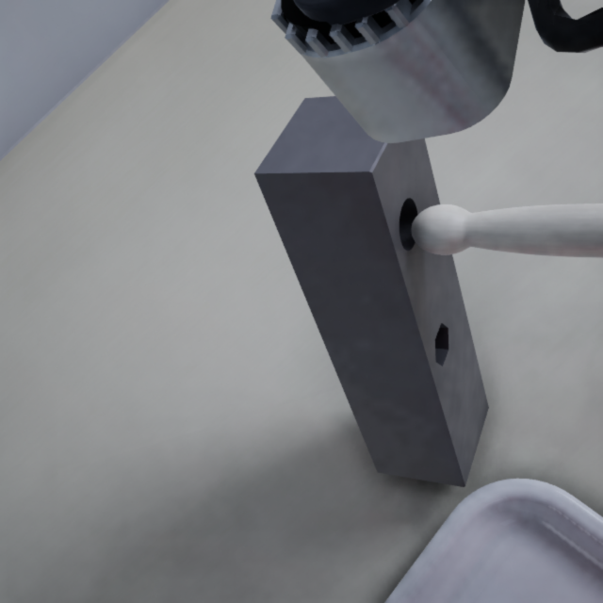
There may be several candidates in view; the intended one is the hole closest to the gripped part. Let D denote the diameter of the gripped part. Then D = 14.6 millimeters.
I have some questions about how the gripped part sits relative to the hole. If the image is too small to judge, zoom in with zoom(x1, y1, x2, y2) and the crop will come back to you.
zoom(350, 150, 580, 380)
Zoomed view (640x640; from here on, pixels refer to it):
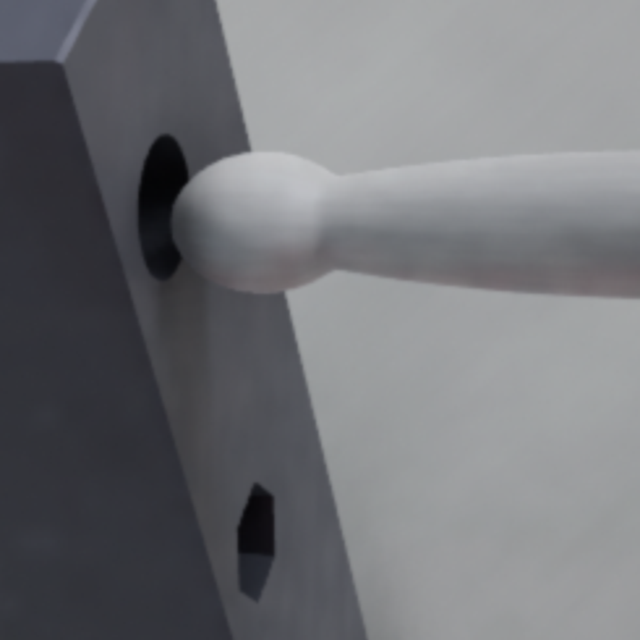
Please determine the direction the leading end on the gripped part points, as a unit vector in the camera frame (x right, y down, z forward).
[-0.88, -0.05, 0.48]
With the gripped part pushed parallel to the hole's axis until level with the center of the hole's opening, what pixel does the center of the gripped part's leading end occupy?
(173, 222)
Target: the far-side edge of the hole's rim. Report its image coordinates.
(190, 208)
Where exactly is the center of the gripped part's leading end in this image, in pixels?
(174, 222)
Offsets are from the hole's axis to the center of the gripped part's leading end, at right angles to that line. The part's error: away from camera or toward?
Away from the camera.
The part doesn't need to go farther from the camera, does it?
No, it doesn't.
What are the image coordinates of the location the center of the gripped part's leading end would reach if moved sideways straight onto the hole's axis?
(165, 208)
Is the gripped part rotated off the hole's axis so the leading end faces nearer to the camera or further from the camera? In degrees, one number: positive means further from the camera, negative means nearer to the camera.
0
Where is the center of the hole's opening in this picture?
(164, 208)
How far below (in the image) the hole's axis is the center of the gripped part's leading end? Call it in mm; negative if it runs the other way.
1
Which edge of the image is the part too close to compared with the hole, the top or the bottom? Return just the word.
bottom
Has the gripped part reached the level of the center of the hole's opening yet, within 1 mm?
yes
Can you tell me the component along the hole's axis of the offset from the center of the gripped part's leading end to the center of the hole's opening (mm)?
0 mm
